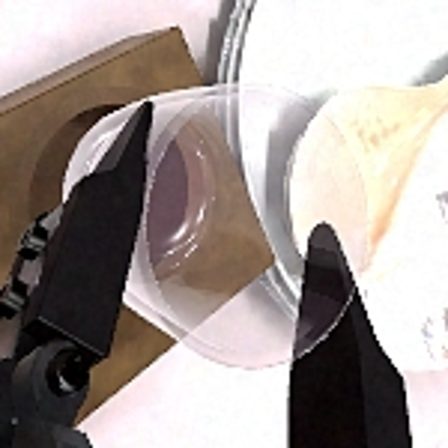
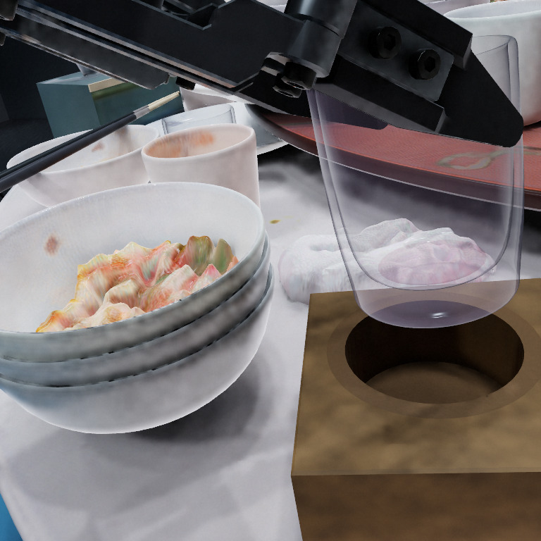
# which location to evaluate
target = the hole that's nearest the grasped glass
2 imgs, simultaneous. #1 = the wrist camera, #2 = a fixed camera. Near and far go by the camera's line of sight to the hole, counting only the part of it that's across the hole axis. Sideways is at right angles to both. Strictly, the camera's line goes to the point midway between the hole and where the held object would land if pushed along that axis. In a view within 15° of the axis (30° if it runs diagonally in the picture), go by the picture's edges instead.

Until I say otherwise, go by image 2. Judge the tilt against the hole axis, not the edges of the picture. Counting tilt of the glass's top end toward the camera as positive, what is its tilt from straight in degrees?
-3.3°
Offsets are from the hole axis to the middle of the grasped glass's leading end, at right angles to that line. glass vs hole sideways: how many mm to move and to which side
1.4 mm, left
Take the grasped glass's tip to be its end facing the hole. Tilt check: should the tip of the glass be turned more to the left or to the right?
left
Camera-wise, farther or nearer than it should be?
Farther
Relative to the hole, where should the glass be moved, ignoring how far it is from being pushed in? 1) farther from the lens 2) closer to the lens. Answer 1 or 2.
2
